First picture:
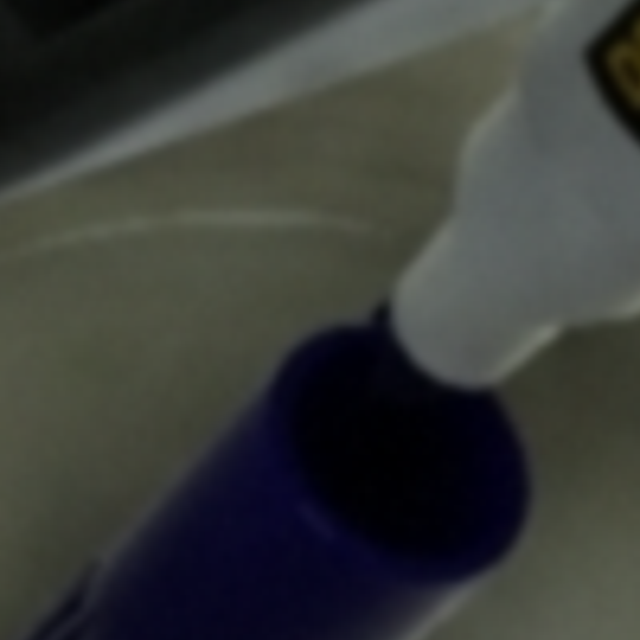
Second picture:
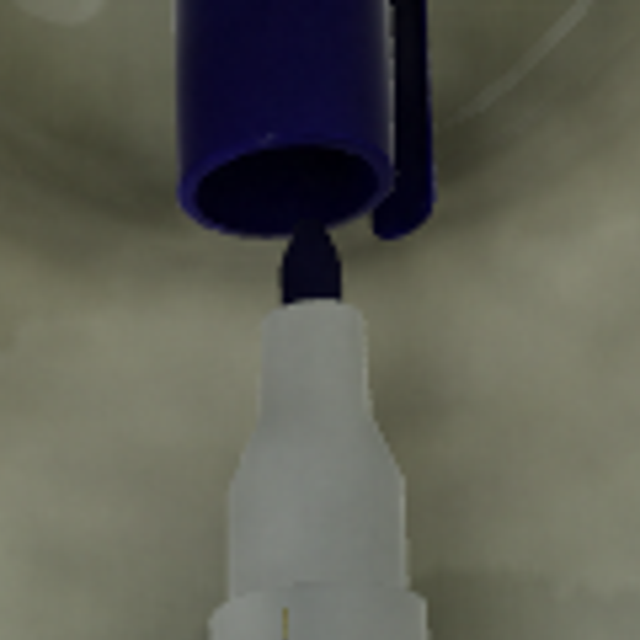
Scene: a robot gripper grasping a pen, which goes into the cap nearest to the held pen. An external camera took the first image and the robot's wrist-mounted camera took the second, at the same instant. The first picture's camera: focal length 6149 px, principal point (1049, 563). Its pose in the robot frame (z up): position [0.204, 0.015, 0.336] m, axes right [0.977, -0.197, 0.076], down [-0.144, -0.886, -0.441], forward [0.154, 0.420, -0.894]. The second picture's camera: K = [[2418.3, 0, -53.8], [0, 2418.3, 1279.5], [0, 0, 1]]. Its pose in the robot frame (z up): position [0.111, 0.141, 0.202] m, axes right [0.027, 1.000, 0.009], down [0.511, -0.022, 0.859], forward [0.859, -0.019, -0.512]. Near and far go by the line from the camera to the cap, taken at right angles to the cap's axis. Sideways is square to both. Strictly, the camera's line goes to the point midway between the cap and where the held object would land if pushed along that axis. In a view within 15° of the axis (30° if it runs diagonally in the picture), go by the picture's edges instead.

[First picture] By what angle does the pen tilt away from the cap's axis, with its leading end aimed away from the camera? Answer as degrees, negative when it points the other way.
0.2
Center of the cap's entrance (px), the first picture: (402, 450)
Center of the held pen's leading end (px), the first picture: (385, 394)
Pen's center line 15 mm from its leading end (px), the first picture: (523, 255)
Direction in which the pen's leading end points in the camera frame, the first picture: [-0.54, 0.45, 0.71]
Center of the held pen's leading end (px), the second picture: (309, 218)
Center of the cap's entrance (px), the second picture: (285, 190)
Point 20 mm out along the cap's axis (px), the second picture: (292, 464)
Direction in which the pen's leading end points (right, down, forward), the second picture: [-0.02, -1.00, 0.03]
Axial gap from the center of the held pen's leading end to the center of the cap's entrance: 3.2 mm
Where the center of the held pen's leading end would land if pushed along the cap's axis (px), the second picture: (308, 173)
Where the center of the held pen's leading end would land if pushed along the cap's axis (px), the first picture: (357, 423)
